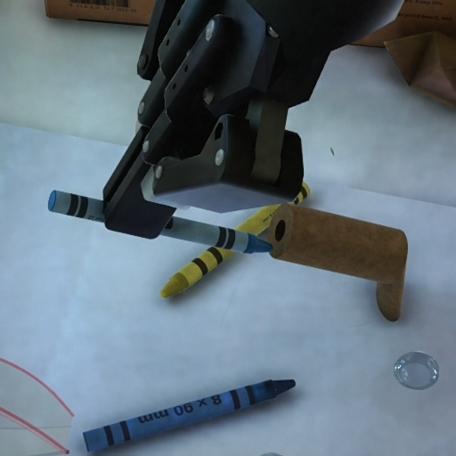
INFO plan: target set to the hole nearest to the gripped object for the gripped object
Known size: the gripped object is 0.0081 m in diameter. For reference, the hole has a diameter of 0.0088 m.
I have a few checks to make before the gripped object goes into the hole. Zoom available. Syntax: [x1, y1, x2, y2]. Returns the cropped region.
[190, 200, 310, 320]
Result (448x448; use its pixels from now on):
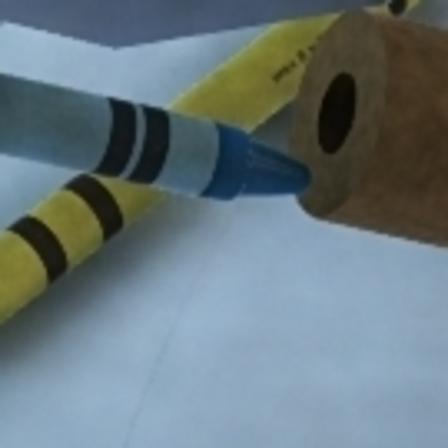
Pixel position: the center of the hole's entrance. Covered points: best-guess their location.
x=337, y=113
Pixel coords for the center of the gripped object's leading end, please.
x=309, y=181
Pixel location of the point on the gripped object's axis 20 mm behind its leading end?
x=136, y=143
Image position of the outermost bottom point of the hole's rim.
x=327, y=154
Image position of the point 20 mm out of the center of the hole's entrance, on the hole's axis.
x=165, y=73
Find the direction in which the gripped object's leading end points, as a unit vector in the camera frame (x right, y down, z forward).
[0.90, 0.20, 0.40]
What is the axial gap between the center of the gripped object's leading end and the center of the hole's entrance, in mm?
3 mm
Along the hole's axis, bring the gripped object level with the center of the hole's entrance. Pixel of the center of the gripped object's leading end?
x=332, y=186
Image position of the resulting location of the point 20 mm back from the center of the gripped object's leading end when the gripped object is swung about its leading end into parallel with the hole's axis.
x=136, y=142
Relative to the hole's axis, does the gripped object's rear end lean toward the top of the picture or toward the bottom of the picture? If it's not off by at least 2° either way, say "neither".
neither
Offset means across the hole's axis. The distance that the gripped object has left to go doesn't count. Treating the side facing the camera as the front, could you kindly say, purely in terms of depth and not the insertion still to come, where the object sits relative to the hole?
In front of it
